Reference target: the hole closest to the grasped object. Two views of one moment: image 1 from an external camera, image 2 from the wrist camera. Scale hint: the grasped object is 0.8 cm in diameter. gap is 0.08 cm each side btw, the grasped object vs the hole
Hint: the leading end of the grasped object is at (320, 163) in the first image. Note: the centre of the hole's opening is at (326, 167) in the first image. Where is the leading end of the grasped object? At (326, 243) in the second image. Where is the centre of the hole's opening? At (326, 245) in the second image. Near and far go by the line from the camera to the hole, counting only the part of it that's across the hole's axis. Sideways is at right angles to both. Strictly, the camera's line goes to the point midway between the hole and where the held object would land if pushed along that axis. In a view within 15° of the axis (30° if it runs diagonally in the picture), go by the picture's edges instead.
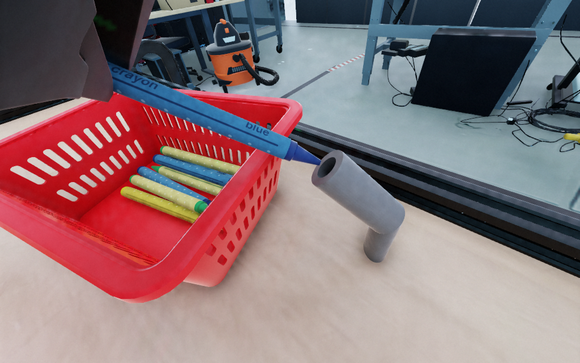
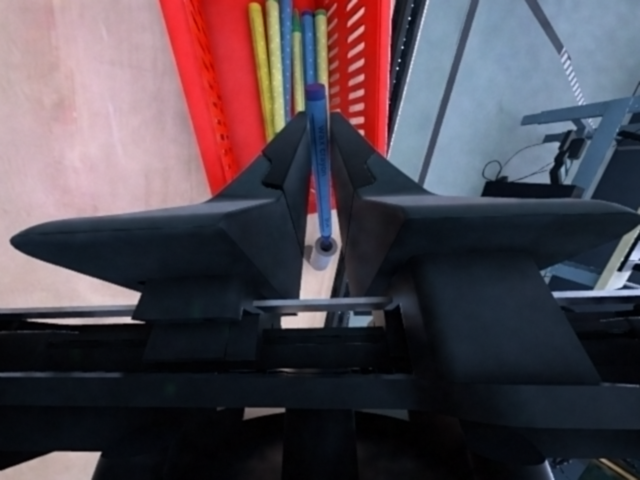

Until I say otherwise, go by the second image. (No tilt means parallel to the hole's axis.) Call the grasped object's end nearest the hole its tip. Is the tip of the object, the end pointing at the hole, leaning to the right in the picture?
Yes
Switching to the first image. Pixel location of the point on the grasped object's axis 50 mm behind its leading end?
(187, 108)
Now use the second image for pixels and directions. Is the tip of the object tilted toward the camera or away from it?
toward
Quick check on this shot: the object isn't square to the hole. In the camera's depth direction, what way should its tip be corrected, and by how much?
Away from the camera, 8°
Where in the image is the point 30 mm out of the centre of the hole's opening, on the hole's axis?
(334, 226)
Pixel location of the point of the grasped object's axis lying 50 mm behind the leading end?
(322, 186)
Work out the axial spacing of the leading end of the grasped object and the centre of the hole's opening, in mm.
2.8 mm
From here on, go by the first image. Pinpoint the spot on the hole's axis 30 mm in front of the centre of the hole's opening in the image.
(263, 115)
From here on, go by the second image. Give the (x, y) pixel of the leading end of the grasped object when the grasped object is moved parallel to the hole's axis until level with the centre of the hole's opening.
(326, 245)
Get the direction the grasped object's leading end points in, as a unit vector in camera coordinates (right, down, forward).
[0.07, 0.59, 0.80]
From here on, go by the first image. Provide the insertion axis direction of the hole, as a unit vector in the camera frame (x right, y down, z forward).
[0.76, 0.54, 0.36]
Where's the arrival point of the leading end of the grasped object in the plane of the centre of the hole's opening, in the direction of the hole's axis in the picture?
(325, 167)
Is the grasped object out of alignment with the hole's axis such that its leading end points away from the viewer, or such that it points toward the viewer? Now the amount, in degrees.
toward, 7 degrees
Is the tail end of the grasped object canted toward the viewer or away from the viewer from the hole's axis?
away
